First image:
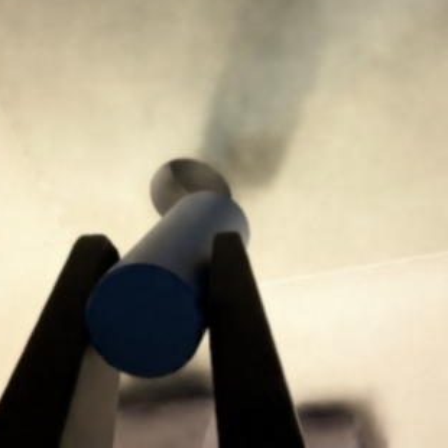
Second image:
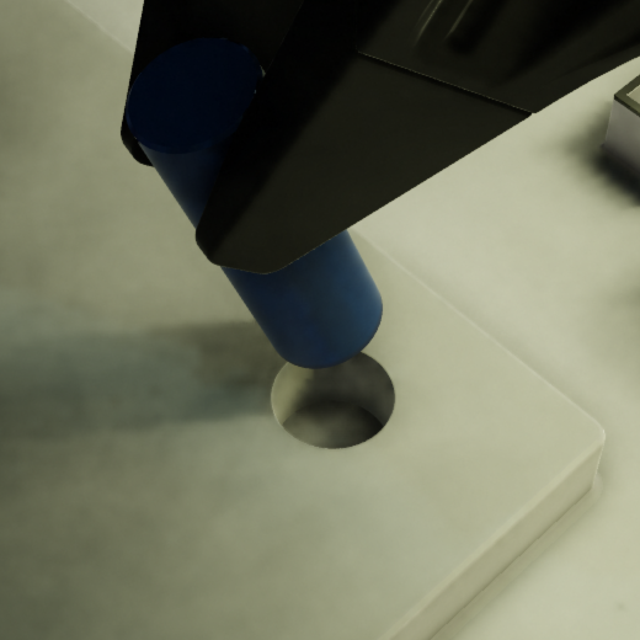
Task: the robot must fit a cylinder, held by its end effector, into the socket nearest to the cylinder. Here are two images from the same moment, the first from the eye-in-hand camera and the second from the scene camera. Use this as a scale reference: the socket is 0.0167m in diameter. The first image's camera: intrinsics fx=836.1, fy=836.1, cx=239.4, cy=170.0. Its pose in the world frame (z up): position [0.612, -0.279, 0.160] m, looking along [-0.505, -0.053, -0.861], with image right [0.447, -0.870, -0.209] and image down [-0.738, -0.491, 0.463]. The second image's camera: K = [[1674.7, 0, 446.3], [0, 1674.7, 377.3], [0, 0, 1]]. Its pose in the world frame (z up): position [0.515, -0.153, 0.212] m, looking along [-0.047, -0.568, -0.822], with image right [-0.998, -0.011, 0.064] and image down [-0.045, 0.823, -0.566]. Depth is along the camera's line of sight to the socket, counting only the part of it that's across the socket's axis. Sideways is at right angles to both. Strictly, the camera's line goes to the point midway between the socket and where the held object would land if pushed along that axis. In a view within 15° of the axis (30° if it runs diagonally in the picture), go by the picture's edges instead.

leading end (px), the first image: (208, 231)
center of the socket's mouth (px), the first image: (190, 196)
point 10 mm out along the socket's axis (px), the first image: (176, 222)
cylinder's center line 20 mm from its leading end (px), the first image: (187, 261)
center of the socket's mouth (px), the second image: (333, 395)
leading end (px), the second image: (326, 318)
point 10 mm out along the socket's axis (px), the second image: (333, 354)
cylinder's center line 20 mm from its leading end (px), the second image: (278, 237)
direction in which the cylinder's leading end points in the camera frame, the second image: [0.24, 0.48, 0.84]
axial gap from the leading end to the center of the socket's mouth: 9.6 mm
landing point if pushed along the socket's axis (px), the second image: (325, 359)
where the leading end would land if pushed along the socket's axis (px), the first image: (219, 206)
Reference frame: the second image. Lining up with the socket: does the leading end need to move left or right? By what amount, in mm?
1.1 mm right
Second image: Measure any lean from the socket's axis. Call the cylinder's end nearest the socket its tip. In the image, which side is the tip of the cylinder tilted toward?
Right
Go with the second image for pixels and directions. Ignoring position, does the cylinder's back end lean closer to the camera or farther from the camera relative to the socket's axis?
closer
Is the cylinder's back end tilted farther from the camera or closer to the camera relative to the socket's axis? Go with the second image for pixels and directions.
closer
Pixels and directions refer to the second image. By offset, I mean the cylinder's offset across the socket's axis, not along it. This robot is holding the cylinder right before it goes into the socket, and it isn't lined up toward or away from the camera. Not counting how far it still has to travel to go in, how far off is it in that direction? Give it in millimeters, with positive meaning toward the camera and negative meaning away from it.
-6.1 mm
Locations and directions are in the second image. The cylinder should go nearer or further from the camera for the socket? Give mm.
Nearer, 6.1 mm.
